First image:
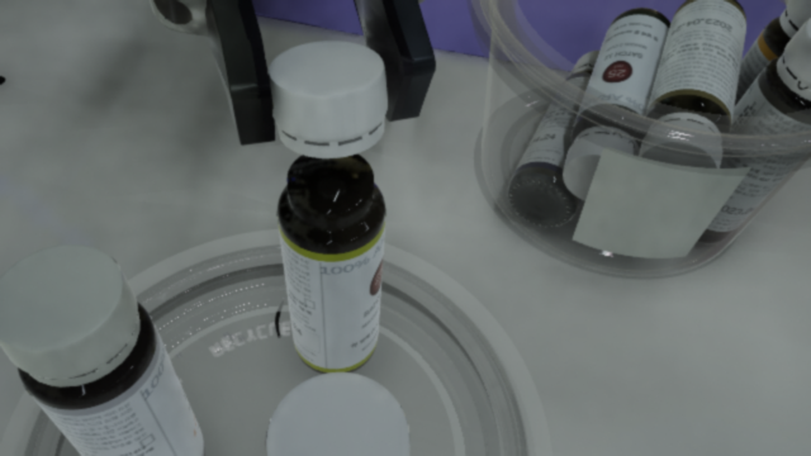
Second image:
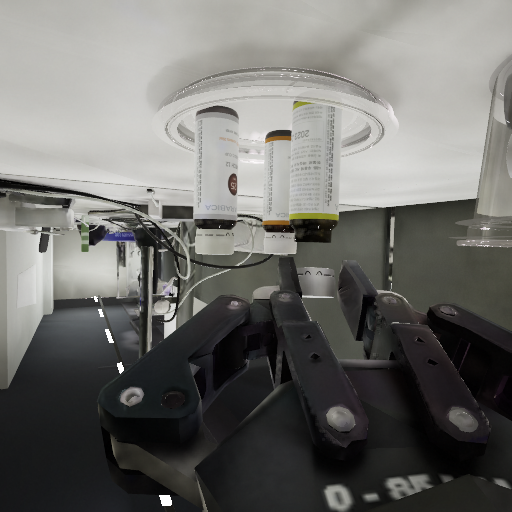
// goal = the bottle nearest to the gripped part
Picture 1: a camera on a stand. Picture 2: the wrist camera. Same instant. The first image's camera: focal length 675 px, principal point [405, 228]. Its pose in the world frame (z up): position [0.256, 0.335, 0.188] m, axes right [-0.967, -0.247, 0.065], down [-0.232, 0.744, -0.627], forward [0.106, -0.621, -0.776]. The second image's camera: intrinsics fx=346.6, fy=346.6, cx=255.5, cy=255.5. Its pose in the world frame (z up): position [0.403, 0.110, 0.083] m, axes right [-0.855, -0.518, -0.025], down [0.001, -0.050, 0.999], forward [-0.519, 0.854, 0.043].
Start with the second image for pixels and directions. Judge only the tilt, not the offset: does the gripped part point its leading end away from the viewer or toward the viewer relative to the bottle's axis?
away
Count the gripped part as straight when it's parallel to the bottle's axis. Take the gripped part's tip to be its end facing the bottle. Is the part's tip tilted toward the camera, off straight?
No.
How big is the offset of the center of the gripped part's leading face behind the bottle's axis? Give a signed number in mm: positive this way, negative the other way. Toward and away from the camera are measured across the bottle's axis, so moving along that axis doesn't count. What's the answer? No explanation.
-0.1
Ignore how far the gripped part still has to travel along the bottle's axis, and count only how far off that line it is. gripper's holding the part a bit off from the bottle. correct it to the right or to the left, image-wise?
to the left
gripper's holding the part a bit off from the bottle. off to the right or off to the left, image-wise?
to the right
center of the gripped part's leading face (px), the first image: [331, 128]
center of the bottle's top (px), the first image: [330, 177]
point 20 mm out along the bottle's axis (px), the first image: [328, 104]
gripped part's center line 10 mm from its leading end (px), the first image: [328, 82]
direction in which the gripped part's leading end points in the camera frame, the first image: [0.00, 0.75, 0.66]
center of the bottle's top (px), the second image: [312, 242]
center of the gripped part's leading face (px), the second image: [313, 269]
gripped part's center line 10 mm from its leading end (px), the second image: [312, 289]
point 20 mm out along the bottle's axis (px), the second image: [311, 282]
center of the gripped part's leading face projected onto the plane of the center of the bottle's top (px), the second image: [313, 242]
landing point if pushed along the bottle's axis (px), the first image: [333, 176]
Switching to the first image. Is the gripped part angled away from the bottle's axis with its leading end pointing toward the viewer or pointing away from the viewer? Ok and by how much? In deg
toward, 10 degrees
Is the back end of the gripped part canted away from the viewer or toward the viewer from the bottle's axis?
away
